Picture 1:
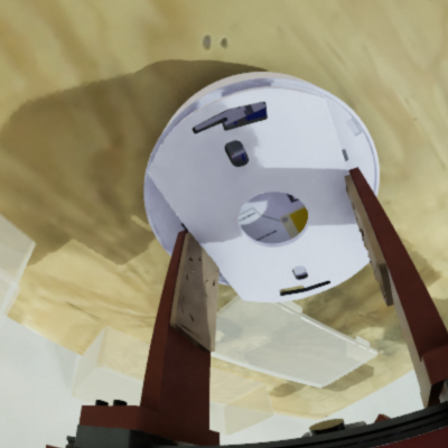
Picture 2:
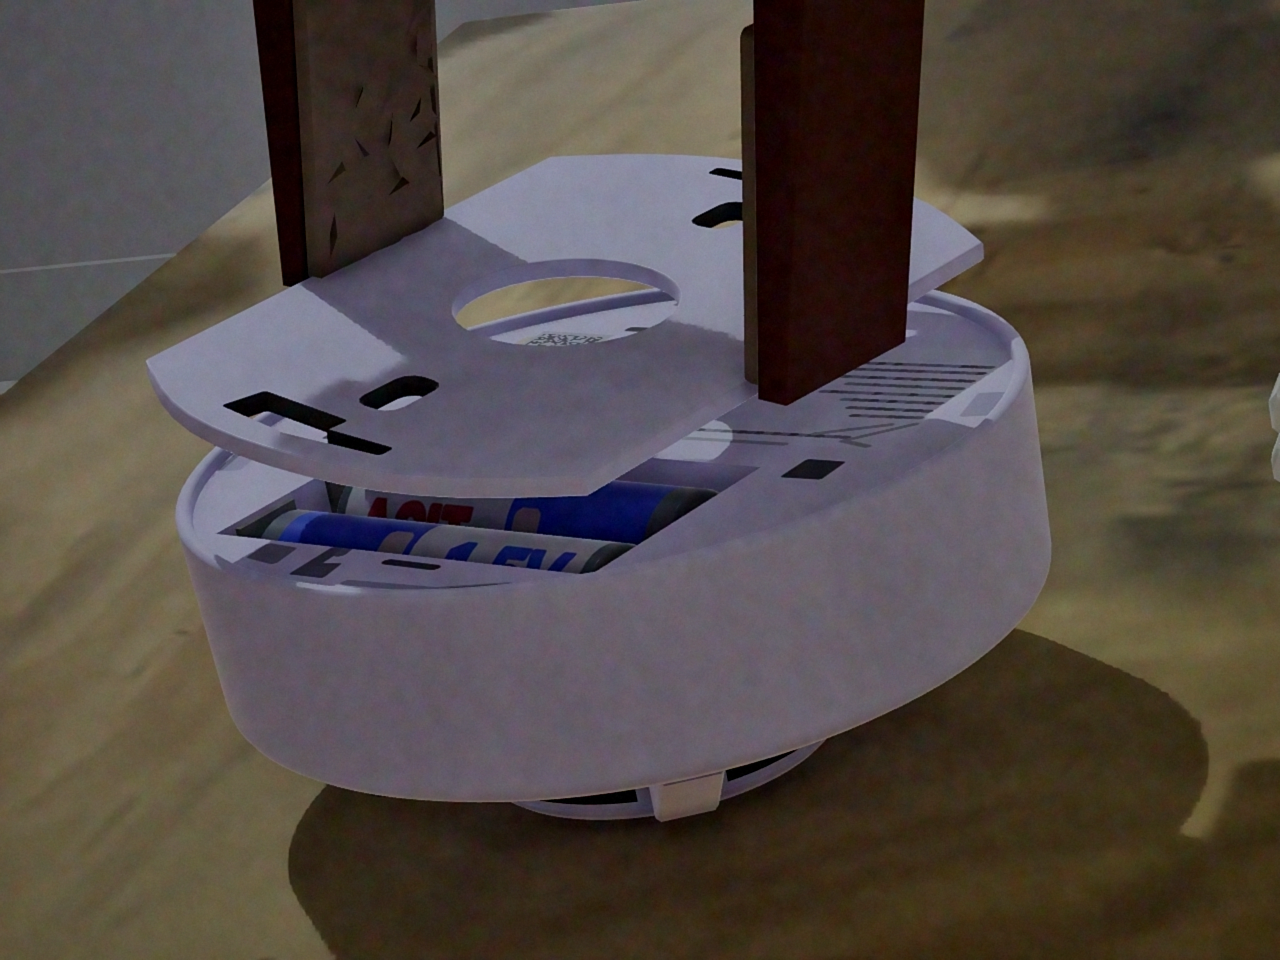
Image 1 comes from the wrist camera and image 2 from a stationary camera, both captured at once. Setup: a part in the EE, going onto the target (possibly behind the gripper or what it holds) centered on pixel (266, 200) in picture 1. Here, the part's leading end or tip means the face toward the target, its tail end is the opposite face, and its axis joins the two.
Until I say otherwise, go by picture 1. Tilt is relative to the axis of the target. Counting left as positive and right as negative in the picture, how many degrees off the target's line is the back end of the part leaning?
8.9°

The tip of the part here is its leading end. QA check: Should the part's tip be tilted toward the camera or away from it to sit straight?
The tip should be tilted 1.9° away from the camera.

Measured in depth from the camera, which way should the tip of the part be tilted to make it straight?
Away from the camera

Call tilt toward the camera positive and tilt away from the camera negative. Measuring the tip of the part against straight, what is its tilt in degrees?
+1.9°

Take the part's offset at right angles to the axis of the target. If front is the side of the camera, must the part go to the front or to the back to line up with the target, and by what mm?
To the back, 0.8 mm.

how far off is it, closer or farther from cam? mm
closer, 0.8 mm

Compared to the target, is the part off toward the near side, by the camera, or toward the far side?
Toward the near side, 0.8 mm.
